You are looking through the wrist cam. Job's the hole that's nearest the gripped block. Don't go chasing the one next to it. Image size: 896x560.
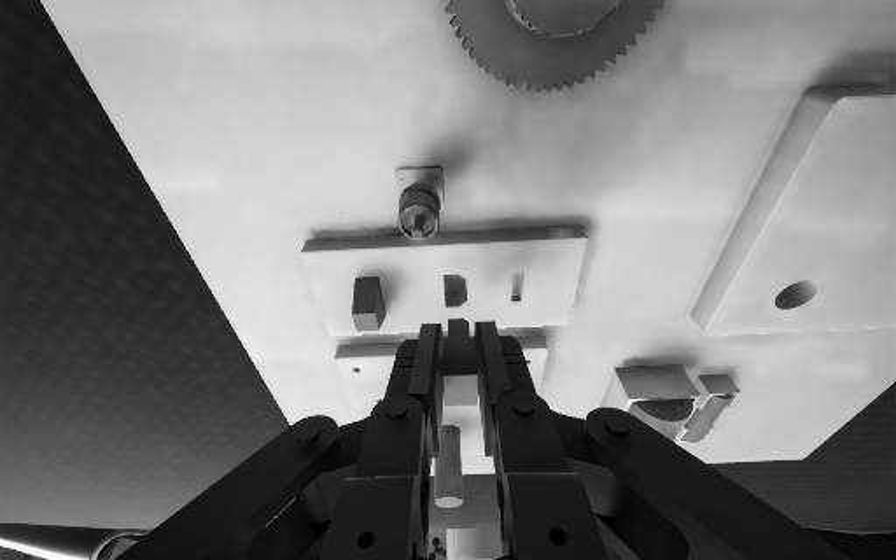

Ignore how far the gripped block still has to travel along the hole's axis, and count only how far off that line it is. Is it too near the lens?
No

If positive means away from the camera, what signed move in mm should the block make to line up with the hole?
-4 mm

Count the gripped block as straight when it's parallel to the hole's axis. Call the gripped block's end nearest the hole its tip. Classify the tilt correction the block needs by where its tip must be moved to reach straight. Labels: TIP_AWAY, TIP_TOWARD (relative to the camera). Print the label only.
TIP_AWAY
